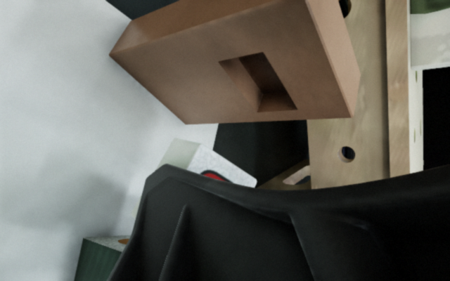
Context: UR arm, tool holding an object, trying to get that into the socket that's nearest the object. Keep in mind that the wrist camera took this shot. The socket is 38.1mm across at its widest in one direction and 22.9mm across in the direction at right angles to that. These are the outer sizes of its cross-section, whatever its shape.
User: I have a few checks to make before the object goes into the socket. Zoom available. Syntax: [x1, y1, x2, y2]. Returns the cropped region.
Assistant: [160, 0, 400, 240]
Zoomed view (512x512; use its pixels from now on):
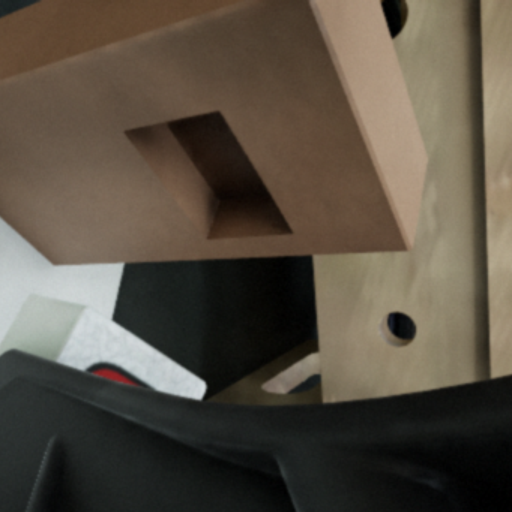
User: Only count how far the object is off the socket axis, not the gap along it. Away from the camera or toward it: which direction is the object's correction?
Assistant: Toward the camera.
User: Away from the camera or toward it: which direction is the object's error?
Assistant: Away from the camera.
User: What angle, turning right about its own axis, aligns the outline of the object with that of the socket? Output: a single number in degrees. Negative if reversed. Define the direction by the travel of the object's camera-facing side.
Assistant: 9
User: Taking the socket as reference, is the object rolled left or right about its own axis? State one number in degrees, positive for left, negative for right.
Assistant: 9
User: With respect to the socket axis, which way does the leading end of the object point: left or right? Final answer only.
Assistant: Right
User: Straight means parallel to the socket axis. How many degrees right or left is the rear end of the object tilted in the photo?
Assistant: 7° left.
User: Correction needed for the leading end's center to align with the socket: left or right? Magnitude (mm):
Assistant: Right, 7.0 mm
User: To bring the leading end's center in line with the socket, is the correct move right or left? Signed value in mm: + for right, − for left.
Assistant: 7.0
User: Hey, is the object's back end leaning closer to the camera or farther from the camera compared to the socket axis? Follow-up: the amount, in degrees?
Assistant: Farther, 12°
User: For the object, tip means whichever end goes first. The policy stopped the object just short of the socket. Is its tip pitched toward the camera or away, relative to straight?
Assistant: Its tip is pitched toward the camera.
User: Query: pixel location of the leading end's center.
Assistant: (121, 338)
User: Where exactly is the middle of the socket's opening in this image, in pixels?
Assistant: (211, 184)
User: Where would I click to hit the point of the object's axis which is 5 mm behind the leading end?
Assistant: (110, 359)
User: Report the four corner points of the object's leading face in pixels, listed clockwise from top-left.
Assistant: (29, 290), (87, 303), (209, 384), (146, 363)
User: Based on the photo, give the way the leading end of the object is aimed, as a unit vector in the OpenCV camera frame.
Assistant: [0.44, -0.87, 0.21]
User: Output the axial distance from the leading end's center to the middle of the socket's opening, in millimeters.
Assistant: 35.8 mm
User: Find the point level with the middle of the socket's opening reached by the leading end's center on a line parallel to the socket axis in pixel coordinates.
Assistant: (172, 200)
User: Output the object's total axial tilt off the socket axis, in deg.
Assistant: 13°
